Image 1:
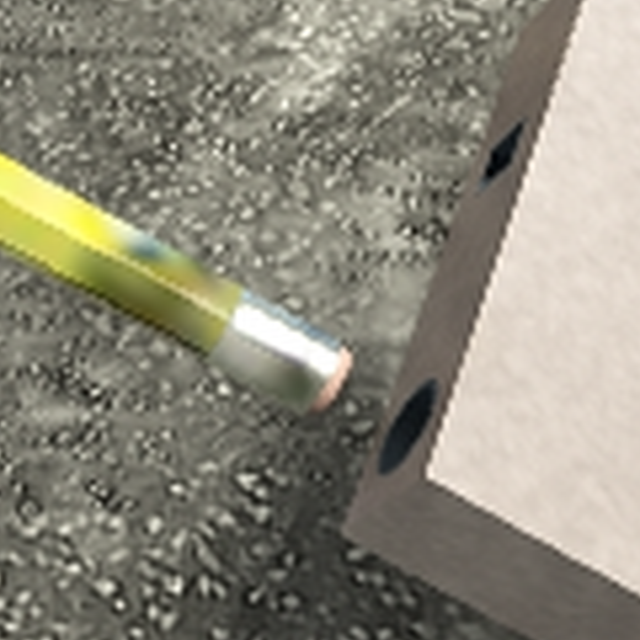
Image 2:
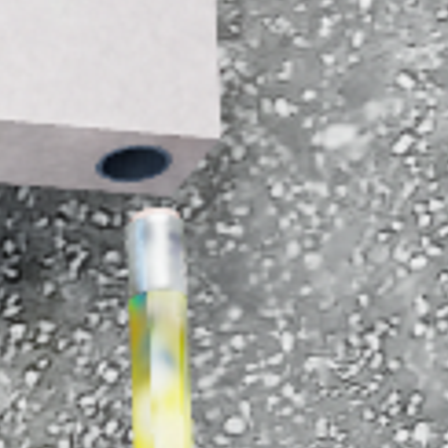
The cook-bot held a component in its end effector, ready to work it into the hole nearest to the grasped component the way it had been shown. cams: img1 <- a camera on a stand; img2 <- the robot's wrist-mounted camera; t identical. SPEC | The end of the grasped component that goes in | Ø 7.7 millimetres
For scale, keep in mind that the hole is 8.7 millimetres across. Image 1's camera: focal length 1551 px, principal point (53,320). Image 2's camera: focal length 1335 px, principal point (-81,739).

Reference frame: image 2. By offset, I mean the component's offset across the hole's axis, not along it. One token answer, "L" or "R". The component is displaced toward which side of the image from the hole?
R
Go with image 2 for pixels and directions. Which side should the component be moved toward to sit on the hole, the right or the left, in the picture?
left
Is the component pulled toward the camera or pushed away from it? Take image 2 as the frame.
pulled
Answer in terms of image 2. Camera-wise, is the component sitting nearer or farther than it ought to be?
nearer
